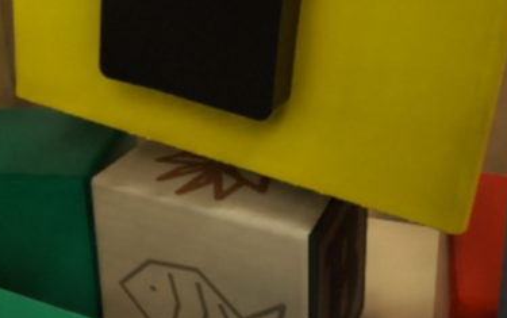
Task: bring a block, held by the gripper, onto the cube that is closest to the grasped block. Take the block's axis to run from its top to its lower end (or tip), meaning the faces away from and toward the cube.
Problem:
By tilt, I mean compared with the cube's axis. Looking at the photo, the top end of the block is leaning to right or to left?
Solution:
right
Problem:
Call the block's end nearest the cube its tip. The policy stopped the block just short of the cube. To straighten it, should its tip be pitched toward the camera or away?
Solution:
Its tip should be pitched toward the camera.
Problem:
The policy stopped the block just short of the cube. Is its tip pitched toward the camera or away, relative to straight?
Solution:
Its tip is pitched away from the camera.
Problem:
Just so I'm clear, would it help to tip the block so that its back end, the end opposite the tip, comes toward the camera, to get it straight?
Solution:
No
